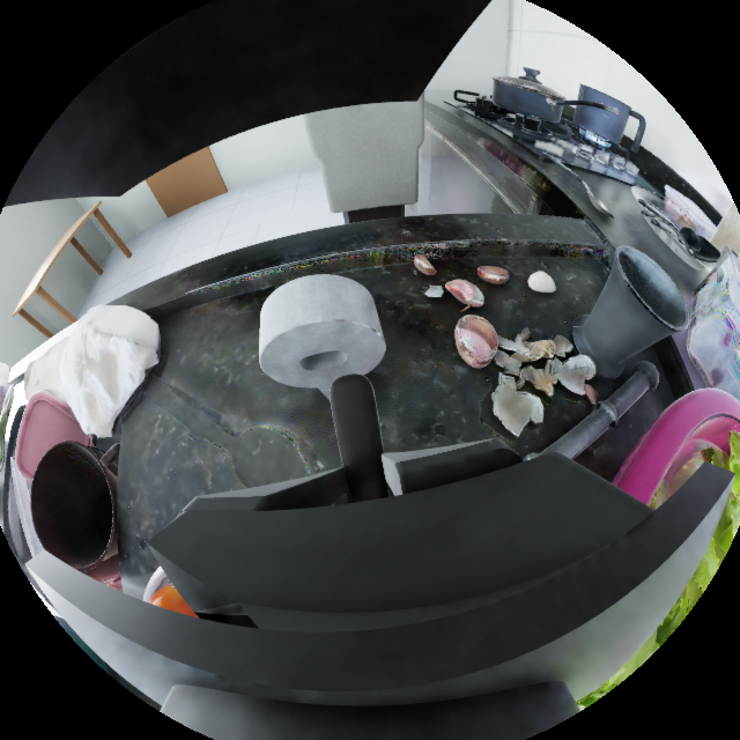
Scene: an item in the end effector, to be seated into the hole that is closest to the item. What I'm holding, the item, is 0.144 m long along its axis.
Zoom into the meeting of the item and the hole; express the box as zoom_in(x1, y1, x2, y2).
zoom_in(230, 300, 480, 550)
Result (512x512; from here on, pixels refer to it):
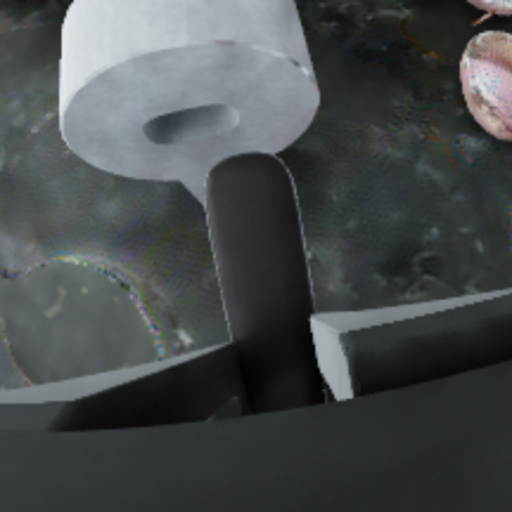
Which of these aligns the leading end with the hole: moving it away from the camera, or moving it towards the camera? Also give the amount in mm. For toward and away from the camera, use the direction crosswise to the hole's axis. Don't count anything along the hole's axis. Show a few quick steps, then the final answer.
Leading end at (242, 154), hole at (191, 125)
Gap along the axis ≈ 10.7 mm
Pushed straight in, it lands at (235, 111)
Its miss has a component of 6.5 px towards the camera
Scale that way ≈ 2.29 px/mm
Offset = 6.5 / 2.29 = 2.8 mm
Final answer: away, 2.8 mm
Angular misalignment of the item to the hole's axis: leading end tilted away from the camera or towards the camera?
towards
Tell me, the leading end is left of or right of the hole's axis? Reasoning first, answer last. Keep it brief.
Leading end at (242, 154), hole at (191, 125)
Gap along the axis ≈ 10.7 mm
Pushed straight in, it lands at (235, 111)
Its miss has a component of 45.4 px right
Scale that way ≈ 4.52 px/mm
Offset = 45.4 / 4.52 = 10.0 mm
Final answer: right
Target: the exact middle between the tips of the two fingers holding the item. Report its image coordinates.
(280, 356)
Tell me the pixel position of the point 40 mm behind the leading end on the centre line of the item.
(277, 344)
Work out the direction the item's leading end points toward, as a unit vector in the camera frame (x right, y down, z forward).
[-0.18, -0.95, 0.24]
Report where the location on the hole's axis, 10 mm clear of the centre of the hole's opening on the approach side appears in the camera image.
(196, 164)
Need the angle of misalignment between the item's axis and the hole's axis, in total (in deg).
13 deg
